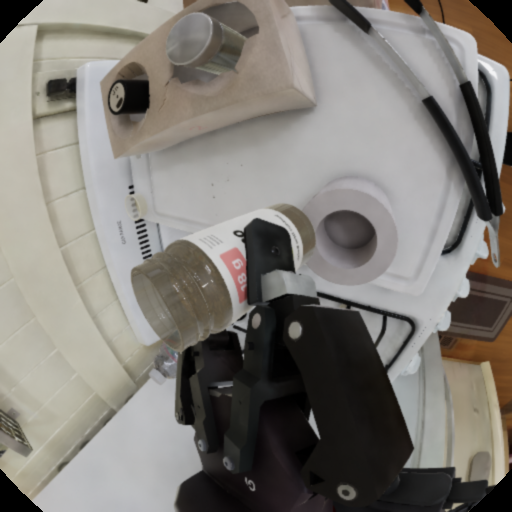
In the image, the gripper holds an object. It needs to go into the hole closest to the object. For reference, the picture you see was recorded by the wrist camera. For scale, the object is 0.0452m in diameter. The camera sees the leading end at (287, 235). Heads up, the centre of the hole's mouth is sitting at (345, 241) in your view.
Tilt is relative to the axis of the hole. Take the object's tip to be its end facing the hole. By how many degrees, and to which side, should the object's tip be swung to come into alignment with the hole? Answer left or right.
11.7 degrees, left
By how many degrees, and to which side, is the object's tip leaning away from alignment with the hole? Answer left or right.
11.7 degrees, right
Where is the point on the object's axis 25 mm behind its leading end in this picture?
(265, 247)
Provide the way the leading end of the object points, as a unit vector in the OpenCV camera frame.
[0.61, -0.36, 0.70]
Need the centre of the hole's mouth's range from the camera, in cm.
17.7 cm
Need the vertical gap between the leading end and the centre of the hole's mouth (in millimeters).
26.5
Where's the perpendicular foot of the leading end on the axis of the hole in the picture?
(341, 257)
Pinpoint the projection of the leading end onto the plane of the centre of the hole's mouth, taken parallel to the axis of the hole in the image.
(298, 222)
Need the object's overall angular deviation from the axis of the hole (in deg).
11.7
